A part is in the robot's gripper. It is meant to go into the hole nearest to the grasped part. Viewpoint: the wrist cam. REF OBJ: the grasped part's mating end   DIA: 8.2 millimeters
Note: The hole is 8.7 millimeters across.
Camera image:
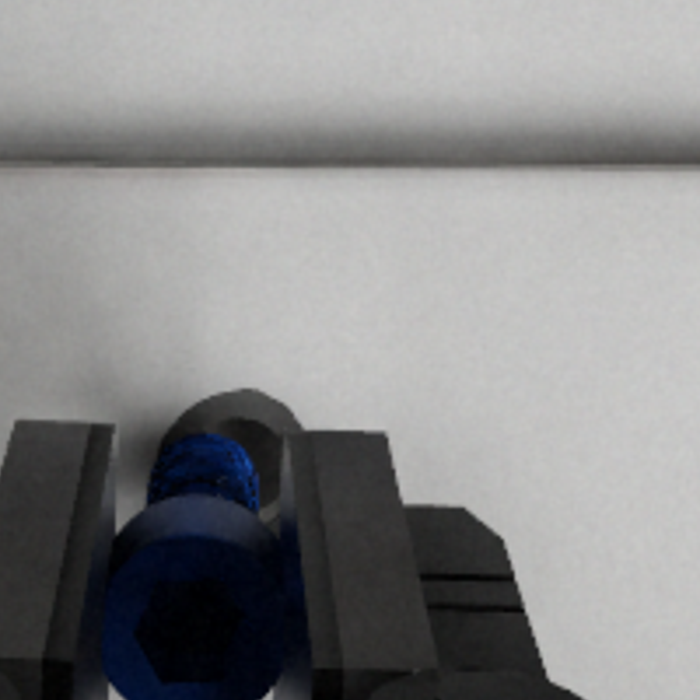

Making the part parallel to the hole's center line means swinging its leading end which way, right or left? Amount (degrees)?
0°

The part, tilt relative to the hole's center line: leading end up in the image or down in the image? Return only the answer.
Up

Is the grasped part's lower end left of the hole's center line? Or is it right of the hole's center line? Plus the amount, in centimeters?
0.25 cm left

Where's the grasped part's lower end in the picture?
[203, 484]

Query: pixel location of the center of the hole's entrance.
[237, 475]

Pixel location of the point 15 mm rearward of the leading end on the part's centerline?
[198, 557]

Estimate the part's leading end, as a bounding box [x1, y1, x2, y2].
[148, 430, 258, 537]

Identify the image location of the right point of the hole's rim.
[294, 475]

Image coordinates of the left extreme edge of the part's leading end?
[148, 484]

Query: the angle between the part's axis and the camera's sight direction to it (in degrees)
19

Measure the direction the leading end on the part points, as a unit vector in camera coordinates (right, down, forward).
[0.00, -0.09, 1.00]

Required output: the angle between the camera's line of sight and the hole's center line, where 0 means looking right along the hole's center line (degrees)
8

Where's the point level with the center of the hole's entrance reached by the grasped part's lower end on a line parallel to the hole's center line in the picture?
[204, 477]
